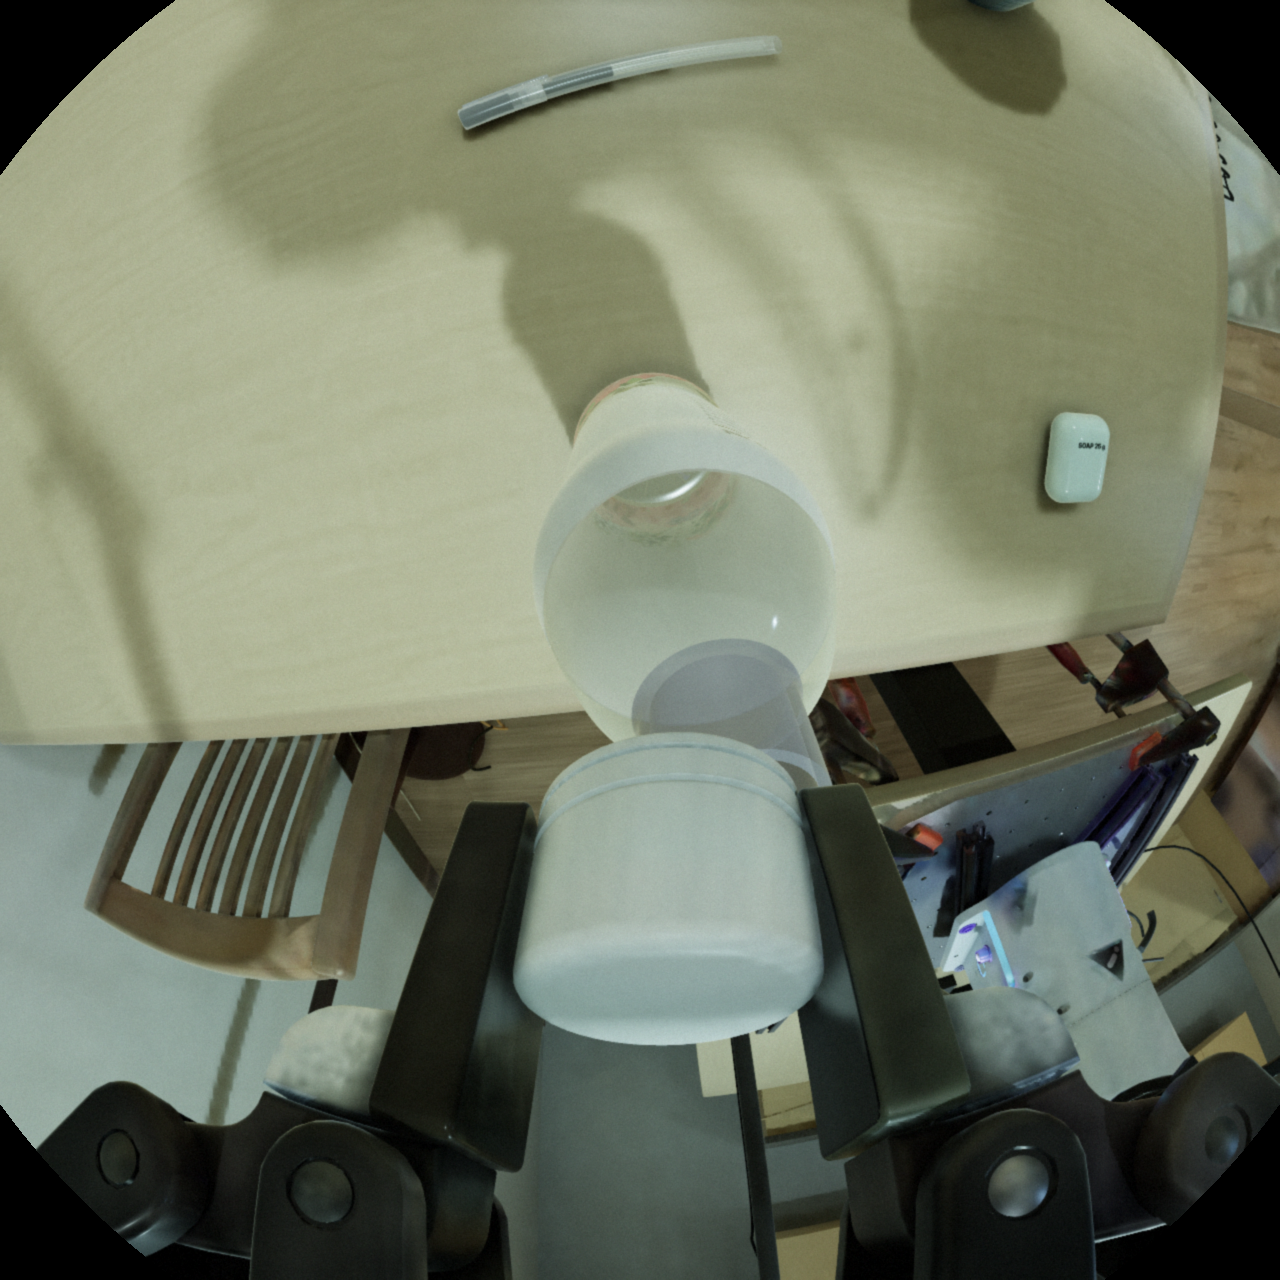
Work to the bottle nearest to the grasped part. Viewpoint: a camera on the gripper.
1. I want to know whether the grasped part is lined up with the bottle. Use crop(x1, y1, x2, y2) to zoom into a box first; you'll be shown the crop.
crop(360, 540, 1030, 1210)
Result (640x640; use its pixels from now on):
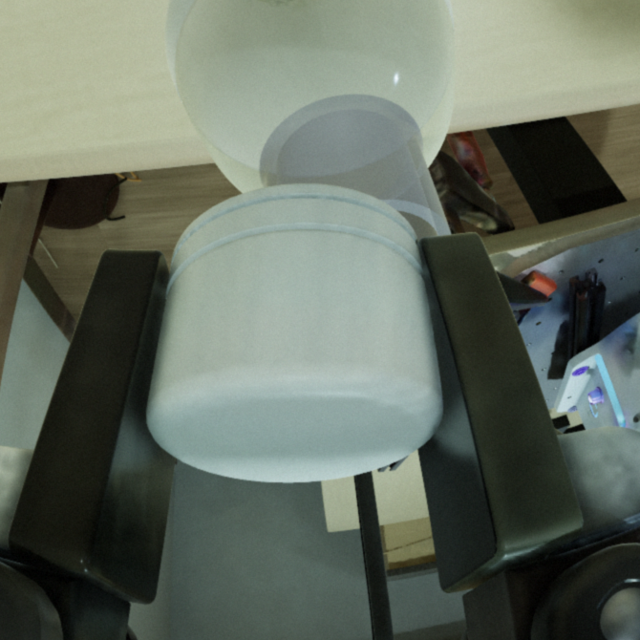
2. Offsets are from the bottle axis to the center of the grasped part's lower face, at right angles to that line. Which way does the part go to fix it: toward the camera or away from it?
Away from the camera, 3.3 mm.
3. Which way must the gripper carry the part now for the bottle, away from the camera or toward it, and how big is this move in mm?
Away from the camera, 3.3 mm.
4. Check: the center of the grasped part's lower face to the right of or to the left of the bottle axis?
Left
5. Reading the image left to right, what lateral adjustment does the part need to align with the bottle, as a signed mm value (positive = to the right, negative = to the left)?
+8.6 mm
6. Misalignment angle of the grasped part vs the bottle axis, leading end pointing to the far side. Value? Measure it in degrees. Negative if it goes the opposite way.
3
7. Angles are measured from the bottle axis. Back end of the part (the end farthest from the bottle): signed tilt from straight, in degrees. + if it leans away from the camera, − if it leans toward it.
-3°
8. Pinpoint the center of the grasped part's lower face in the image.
(296, 273)
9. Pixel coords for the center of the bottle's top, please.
(362, 266)
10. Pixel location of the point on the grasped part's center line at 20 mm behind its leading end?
(300, 417)
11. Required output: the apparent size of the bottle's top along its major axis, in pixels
186 px
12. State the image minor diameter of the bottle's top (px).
111 px
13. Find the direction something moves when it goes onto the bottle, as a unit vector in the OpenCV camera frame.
[-0.04, -0.55, 0.84]
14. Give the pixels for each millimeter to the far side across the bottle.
4.4
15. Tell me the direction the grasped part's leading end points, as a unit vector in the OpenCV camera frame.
[0.02, -0.51, 0.86]
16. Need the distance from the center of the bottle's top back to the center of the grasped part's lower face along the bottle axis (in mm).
1.8 mm
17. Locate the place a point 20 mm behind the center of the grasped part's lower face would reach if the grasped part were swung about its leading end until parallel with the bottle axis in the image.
(310, 419)
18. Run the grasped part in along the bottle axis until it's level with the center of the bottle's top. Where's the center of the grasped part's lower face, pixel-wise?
(295, 262)
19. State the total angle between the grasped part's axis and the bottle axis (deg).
4°
